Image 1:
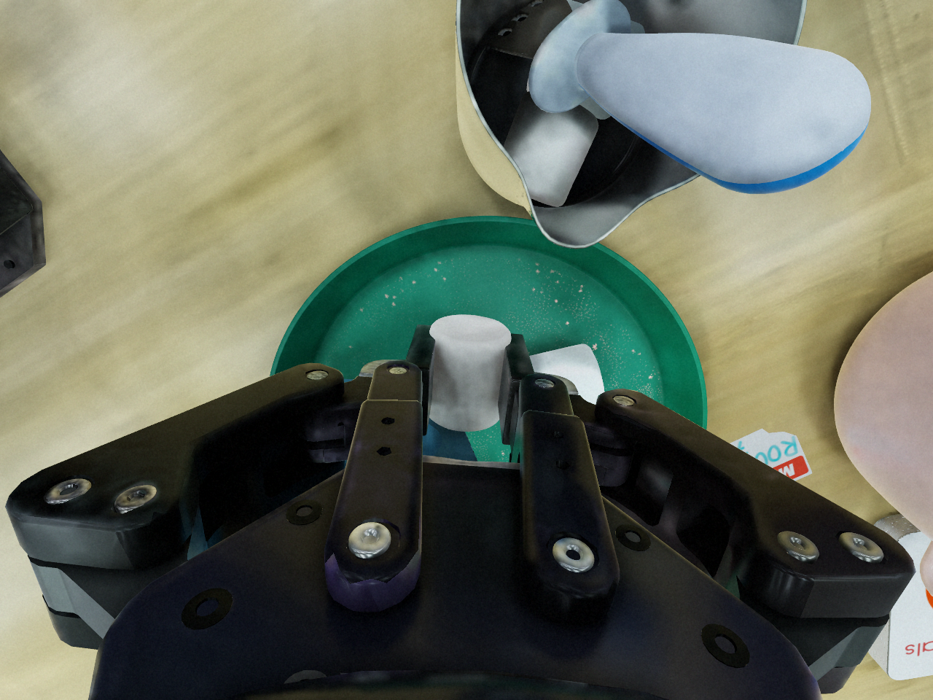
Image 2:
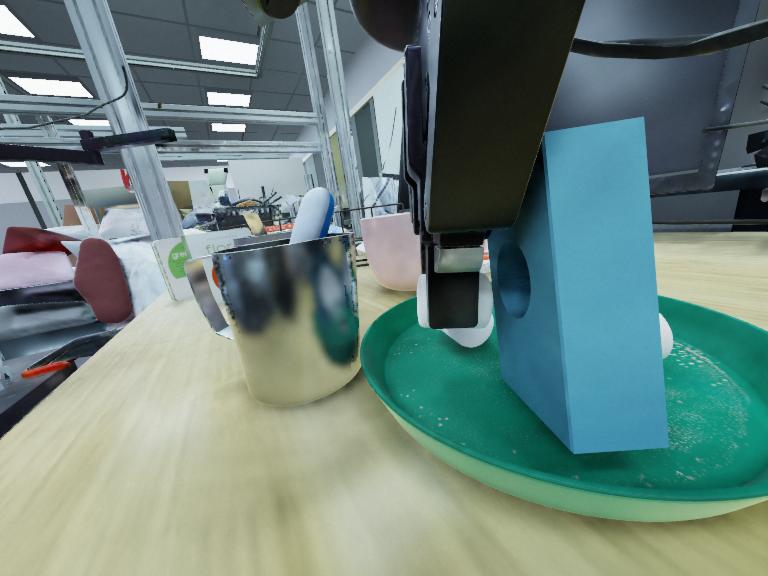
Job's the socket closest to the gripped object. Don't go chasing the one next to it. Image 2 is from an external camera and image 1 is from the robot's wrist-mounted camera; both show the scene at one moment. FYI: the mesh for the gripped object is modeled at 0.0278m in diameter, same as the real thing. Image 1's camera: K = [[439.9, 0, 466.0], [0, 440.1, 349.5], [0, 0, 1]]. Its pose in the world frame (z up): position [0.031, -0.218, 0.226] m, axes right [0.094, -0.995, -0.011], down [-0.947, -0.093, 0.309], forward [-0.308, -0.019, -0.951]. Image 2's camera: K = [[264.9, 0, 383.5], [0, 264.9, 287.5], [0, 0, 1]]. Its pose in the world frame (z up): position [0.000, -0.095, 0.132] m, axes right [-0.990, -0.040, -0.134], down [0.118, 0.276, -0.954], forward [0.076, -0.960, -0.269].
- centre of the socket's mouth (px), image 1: [393, 438]
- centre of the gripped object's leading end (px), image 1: [463, 411]
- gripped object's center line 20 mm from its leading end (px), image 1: [467, 361]
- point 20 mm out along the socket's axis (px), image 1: [396, 381]
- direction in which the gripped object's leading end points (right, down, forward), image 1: [-0.08, 0.90, 0.42]
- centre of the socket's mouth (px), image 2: [511, 279]
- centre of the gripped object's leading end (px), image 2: [484, 300]
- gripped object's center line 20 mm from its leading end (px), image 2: [443, 300]
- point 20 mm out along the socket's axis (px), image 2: [461, 285]
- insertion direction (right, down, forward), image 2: [0.99, -0.12, -0.08]
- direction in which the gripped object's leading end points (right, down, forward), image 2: [1.00, 0.00, -0.03]
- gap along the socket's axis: 4 mm
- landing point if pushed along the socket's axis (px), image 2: [493, 299]
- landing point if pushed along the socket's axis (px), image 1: [462, 422]

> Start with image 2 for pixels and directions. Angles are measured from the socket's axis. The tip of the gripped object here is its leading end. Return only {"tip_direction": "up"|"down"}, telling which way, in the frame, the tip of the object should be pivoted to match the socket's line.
{"tip_direction": "up"}

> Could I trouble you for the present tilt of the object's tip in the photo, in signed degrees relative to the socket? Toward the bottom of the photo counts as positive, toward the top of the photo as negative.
+6°

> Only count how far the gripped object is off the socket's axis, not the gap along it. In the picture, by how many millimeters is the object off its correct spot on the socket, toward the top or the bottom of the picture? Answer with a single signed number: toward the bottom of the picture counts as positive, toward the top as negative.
+8 mm

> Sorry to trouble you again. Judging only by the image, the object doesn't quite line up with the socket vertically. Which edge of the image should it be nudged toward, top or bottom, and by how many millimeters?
Top, 8 mm

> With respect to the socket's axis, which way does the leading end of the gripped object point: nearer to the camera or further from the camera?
further

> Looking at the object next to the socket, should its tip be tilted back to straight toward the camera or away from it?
Its tip should be tilted back toward the camera.

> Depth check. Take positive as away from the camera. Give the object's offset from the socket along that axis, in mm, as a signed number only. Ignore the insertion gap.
+26

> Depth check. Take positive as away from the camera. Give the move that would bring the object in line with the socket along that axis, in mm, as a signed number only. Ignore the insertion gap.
-26
